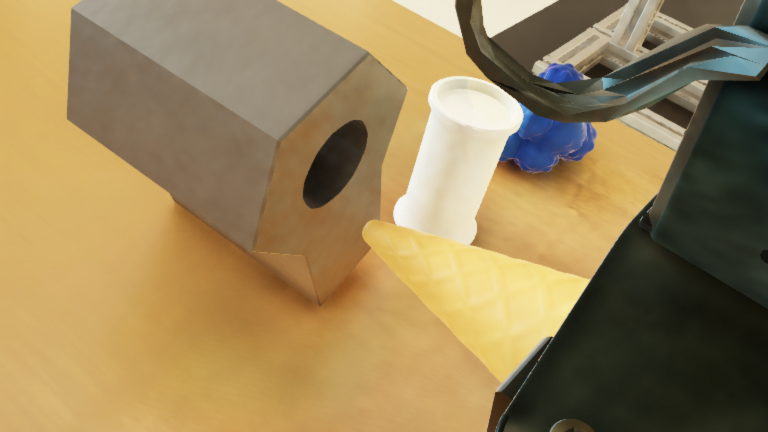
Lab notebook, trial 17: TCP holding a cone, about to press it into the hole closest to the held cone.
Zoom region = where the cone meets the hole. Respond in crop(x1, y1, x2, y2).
crop(240, 10, 640, 410)
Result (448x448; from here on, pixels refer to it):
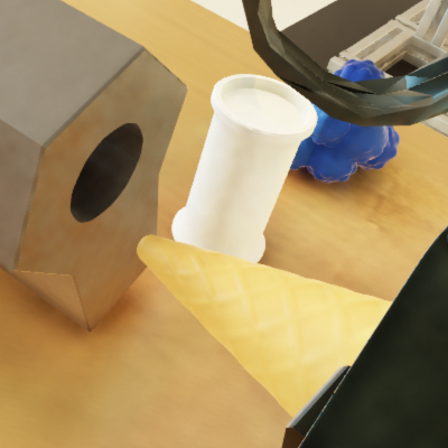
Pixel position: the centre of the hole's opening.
(107, 173)
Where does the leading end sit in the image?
(140, 243)
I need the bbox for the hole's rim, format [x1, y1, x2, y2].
[70, 123, 142, 222]
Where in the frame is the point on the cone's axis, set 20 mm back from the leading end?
(218, 289)
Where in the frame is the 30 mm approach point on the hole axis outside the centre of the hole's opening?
(228, 250)
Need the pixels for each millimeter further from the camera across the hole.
2.0
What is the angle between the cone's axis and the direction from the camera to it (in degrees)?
63
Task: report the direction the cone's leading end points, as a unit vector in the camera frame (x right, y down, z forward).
[-0.78, -0.45, 0.44]
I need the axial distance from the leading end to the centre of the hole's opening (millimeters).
11.5
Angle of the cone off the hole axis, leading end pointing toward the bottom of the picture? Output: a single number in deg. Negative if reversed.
2
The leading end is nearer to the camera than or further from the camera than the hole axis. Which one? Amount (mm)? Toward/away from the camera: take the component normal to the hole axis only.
7.8 mm further
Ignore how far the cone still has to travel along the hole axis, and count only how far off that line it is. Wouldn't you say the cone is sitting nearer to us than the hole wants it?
No
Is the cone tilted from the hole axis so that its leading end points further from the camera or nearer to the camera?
Further
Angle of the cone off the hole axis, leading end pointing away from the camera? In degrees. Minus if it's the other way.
8
